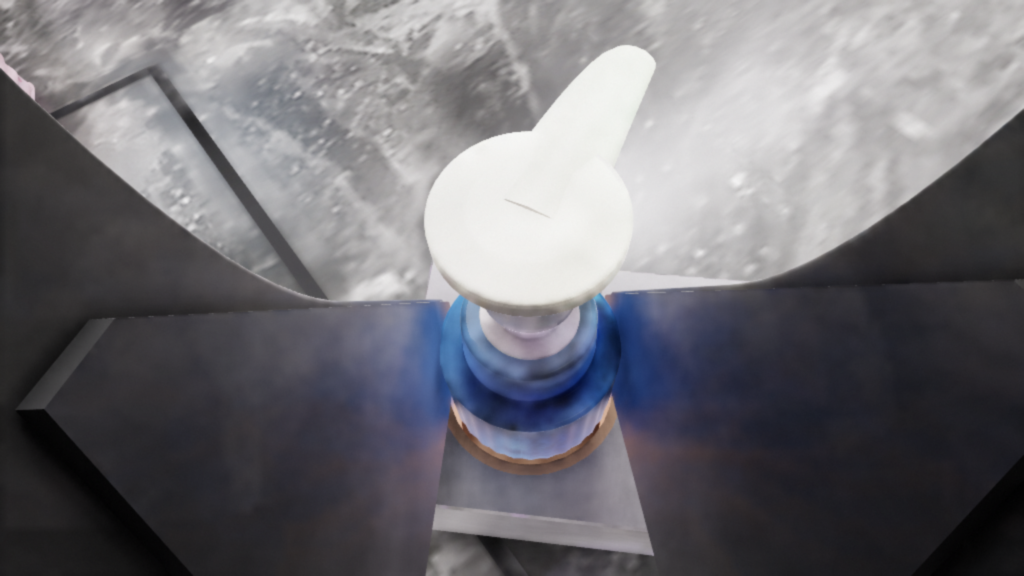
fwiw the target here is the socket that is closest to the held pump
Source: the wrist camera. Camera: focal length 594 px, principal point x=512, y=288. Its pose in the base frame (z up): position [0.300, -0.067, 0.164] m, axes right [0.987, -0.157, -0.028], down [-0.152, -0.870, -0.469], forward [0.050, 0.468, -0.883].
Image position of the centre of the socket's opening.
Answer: x=530, y=381
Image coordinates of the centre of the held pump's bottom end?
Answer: x=531, y=381
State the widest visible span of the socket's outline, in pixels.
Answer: 163 px
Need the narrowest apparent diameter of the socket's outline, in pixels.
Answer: 155 px
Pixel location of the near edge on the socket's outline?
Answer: x=530, y=465
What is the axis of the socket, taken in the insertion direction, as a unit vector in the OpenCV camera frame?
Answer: [0.03, 0.47, 0.88]
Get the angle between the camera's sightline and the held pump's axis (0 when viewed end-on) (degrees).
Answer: 19°
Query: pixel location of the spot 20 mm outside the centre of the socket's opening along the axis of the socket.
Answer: x=530, y=344
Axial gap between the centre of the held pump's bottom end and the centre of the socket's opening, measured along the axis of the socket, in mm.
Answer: 8.1 mm
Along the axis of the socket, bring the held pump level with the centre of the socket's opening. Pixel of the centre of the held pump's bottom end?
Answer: x=531, y=394
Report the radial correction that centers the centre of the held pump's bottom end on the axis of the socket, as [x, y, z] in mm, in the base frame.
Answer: [0.4, 2.9, 0.0]
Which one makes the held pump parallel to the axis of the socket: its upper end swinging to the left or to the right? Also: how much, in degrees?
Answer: 0°
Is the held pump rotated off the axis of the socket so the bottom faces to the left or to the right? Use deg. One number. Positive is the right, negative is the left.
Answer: 0
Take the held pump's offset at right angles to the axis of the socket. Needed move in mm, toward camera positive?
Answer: -2.9 mm
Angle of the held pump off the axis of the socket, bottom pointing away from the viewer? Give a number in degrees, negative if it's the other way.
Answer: 0
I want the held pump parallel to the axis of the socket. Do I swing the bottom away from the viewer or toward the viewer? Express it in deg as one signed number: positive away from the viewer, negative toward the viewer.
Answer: 0
